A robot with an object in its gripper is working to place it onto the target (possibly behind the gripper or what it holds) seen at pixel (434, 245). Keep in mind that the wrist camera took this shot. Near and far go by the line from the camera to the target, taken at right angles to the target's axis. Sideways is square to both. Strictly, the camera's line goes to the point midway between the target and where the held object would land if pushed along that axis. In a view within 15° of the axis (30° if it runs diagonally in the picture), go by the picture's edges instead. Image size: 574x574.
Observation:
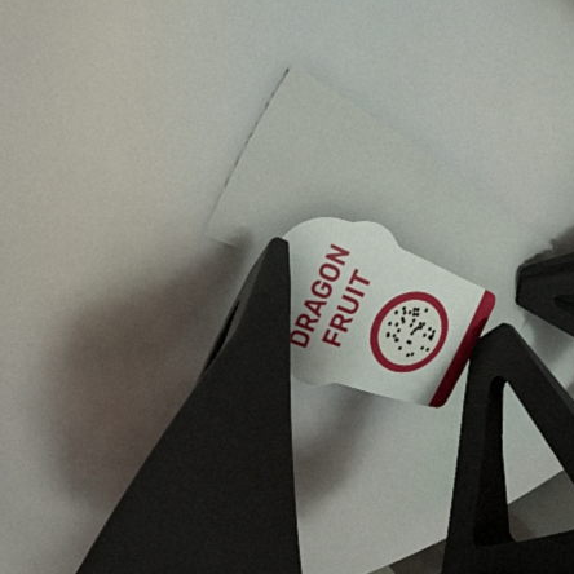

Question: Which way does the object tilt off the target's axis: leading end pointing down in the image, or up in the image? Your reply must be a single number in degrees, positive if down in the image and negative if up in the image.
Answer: 3
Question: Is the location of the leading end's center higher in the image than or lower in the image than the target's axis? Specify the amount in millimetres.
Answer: Lower, 27.0 mm
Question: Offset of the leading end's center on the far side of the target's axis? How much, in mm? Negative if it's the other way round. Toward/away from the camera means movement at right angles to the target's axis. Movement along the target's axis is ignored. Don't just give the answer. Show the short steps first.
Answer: Leading end at [378, 320], target at [434, 245]
Gap along the axis ≈ 20.0 mm
Pushed straight on, it lands at [344, 288]
Its miss has a component of 48.7 px toward the camera
Scale that way ≈ 2.47 px/mm
Offset = 48.7 / 2.47 = 19.7 mm
=> -19.7
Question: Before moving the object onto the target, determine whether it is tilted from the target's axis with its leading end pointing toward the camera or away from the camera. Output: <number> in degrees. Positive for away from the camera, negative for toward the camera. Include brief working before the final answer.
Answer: If it were straight, the object would be seen about 44° from end-on
It's seen about 28° from end-on
Its tail end leans 44 - 28 = 16° toward the camera, so its leading end points away from the camera
=> 16
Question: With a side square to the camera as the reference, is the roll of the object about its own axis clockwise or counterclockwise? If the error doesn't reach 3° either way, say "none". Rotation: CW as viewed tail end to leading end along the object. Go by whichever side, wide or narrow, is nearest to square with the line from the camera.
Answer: Counterclockwise
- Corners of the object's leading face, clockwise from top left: [297, 197], [498, 295], [442, 409], [232, 345]
